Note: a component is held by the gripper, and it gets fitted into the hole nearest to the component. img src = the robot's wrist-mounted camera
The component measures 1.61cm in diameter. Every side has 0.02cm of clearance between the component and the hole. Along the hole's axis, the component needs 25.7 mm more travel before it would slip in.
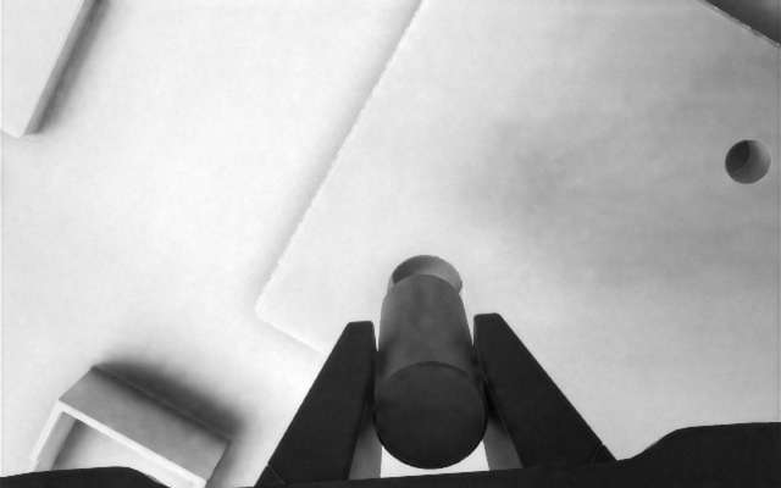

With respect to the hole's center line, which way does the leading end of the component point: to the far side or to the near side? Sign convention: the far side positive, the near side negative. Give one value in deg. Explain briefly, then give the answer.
Leading end at (422, 314)
30 mm back along its center line: (426, 369)
If it were straight, that would be at (414, 371)
The difference has a component of 4.1 px to the near side
At about 5.89 px/mm, that's 4.1 / 5.89 = 0.7 mm
Its rear end leans asin(0.7 / 30) = 1° that way, so its leading end points to the far side
Answer: 1
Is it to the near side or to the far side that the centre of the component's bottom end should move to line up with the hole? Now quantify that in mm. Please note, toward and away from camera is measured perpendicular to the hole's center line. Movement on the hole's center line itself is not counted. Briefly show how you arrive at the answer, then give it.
Leading end at (422, 314), hole at (425, 292)
Gap along the axis ≈ 25.7 mm
Pushed straight in, it lands at (427, 278)
Its miss has a component of 14.1 px to the near side
Scale that way ≈ 4.37 px/mm
Offset = 14.1 / 4.37 = 3.2 mm
Answer: far side, 3.2 mm
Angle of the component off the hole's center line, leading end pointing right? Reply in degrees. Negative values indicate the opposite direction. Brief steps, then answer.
Leading end at (422, 314)
30 mm back along its center line: (426, 369)
If it were straight, that would be at (414, 371)
The difference has a component of 11.7 px right
At about 6.28 px/mm, that's 11.7 / 6.28 = 1.9 mm
Its rear end leans asin(1.9 / 30) = 4° that way, so its leading end points left
Answer: -4
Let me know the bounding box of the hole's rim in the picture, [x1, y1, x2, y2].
[387, 255, 463, 328]
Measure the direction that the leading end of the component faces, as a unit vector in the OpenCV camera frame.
[0.01, -0.22, 0.98]
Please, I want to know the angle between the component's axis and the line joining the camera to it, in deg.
17°
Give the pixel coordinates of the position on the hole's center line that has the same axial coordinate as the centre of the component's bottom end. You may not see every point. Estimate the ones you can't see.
(420, 330)
